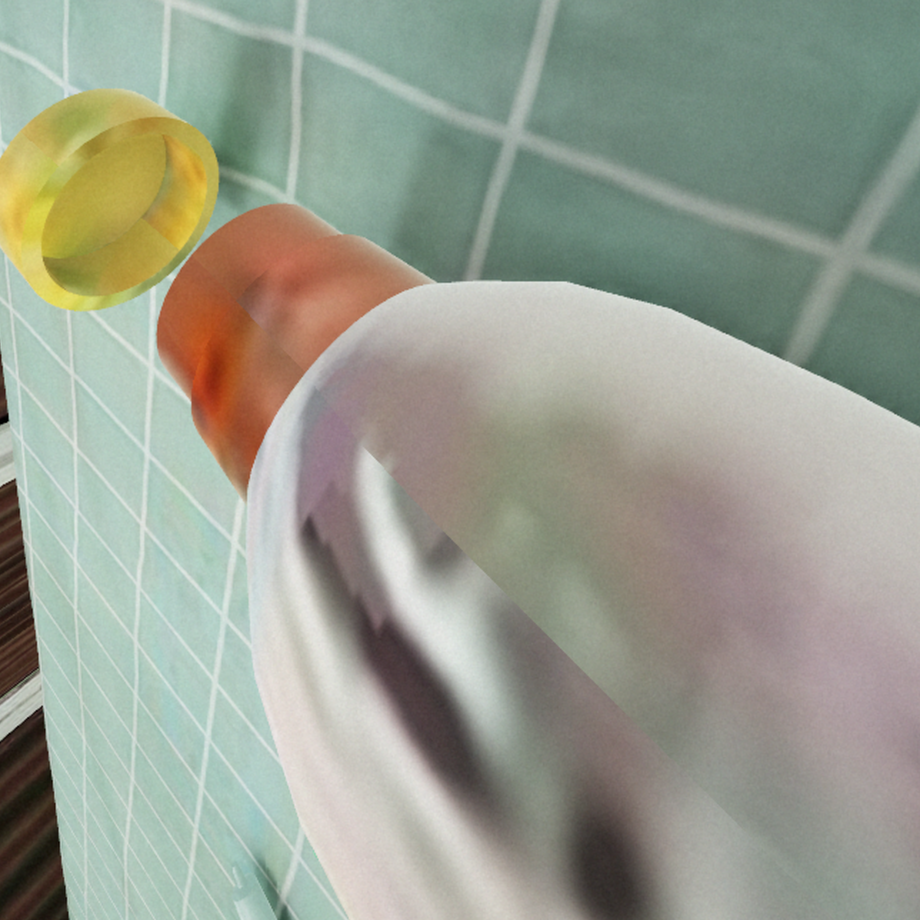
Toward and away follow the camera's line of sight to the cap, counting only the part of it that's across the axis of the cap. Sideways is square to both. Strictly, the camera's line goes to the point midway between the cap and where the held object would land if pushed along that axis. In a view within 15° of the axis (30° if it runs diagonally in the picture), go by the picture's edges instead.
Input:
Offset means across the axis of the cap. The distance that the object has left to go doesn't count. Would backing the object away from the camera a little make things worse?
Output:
No
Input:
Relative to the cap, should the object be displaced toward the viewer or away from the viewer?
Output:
Away from the viewer
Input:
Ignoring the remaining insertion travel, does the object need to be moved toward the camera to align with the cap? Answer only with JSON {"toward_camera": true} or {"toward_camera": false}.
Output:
{"toward_camera": false}
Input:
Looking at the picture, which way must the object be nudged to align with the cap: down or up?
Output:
Down
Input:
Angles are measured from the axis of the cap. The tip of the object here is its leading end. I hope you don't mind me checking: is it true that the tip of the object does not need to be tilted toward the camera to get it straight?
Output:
No
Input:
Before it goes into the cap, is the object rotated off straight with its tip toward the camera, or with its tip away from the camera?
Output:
It's rotated with its tip away from the camera.
